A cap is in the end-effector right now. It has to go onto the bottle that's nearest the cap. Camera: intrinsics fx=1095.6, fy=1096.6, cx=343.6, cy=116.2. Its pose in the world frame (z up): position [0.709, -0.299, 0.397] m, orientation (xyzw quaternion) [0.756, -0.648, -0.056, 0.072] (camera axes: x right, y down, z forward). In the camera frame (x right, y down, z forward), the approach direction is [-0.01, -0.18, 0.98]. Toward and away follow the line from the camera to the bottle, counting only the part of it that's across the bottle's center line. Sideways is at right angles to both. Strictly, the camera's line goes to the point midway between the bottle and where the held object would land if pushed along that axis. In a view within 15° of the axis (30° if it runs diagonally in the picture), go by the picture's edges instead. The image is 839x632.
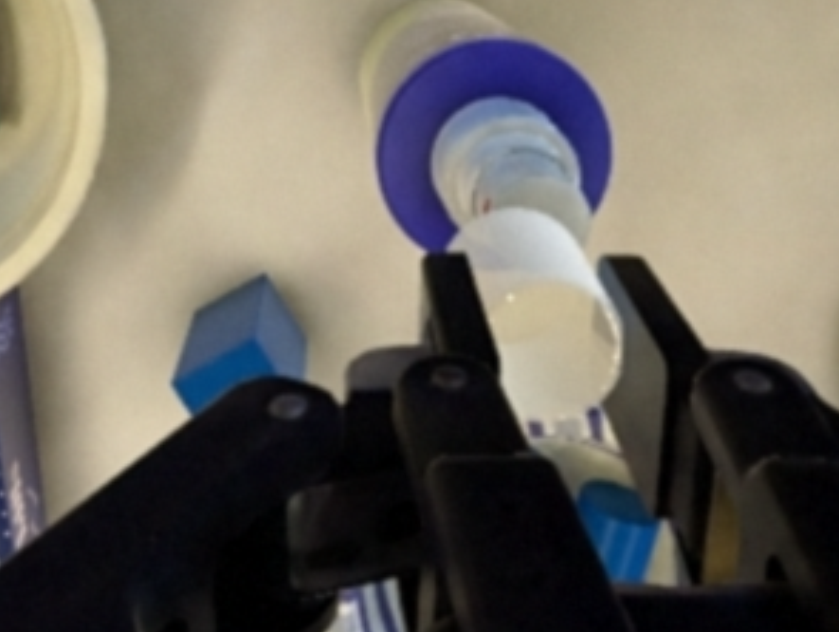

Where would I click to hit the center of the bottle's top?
(541, 225)
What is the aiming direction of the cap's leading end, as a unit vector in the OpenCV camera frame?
[-0.02, -0.18, 0.98]
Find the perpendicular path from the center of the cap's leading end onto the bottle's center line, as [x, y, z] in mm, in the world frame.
[9.4, -3.5, 0.0]
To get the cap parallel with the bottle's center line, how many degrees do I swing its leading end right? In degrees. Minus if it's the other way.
0
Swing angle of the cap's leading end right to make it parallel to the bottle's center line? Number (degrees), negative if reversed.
0
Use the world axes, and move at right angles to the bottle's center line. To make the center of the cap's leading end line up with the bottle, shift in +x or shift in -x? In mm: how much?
9.4 mm +x
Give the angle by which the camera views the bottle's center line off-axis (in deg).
19
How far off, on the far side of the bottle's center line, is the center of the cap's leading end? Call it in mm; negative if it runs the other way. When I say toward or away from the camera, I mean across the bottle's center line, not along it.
5.1
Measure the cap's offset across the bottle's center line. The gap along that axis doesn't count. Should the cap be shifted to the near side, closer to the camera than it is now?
Yes
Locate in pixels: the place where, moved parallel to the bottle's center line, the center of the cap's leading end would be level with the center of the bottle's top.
(510, 275)
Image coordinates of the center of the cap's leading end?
(512, 279)
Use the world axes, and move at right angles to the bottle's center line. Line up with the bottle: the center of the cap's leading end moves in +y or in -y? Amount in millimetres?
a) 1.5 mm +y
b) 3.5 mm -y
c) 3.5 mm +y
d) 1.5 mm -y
b
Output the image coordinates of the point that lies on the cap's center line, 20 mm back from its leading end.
(534, 322)
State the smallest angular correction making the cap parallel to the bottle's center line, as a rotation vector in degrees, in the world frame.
[0, 0, 0]
